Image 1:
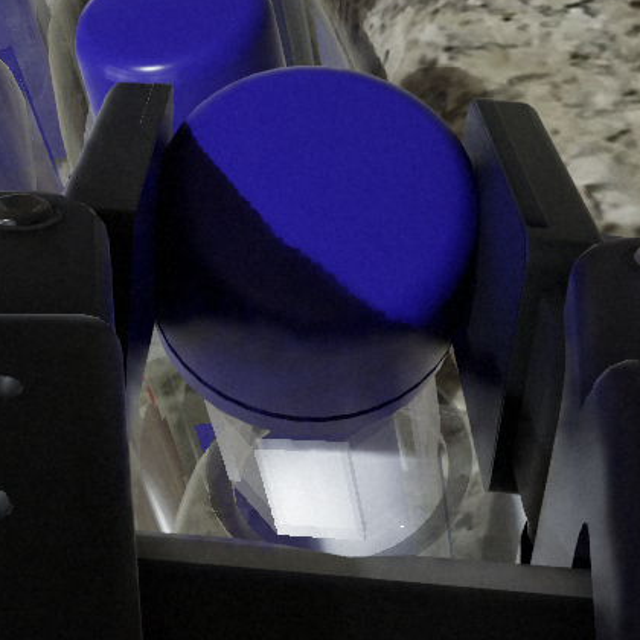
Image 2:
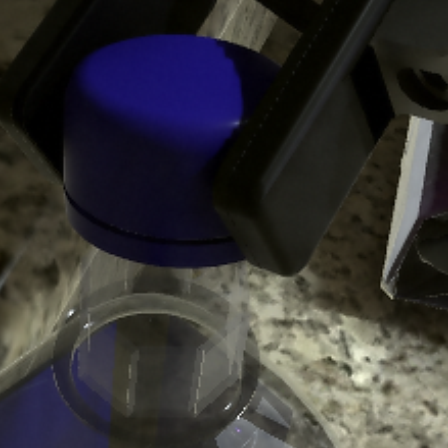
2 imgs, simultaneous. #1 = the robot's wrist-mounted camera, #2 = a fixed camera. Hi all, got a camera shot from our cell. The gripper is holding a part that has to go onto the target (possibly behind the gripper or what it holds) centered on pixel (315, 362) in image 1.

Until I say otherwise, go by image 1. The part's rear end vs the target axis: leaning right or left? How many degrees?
Right, 10 degrees
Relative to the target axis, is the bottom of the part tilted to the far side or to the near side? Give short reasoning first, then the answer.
Bottom at (303, 294)
20 mm back along its center line: (319, 182)
If it were straight, that would be at (271, 144)
The difference has a component of 38.6 px to the near side
At about 7.31 px/mm, that's 38.6 / 7.31 = 5.3 mm
Its rear end leans asin(5.3 / 20) = 15° that way, so its bottom points to the far side
So: Far side
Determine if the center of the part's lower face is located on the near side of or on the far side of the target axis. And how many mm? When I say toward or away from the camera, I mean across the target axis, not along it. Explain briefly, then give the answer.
Image 1: bottom at (303, 294), target at (315, 362)
Image 2: bottom at (180, 207), target at (166, 285)
Let g be the gap along the axis, d the offset away from image 1's camera, and s the offset to the right in image 1
s ≈ 0.3 mm
In image 1 it looks 6.9 mm out along the axis: 0.65 g + 0.76 d = 6.9
In image 2 it looks 10.8 mm out along the axis: 0.62 g - 0.73 d + 0.28 s = 10.8
Solving: g = 13.9 mm, d = -2.8 mm
So: Near side, 2.8 mm
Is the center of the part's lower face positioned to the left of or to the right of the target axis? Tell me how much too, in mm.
Right, 0.3 mm
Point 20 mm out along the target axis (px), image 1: (287, 233)
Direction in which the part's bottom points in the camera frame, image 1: [0.01, 0.52, 0.85]
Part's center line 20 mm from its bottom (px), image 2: (186, 71)
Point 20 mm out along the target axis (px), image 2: (176, 191)
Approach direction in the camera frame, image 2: [-0.18, 0.62, 0.77]
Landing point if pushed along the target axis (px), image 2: (173, 271)
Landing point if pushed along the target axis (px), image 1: (322, 382)
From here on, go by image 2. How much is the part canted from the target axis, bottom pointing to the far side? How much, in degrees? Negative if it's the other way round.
-18
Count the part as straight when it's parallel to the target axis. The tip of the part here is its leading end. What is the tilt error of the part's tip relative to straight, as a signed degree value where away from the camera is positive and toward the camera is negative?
-18°
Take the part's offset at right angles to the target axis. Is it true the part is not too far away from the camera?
No
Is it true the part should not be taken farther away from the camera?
Yes
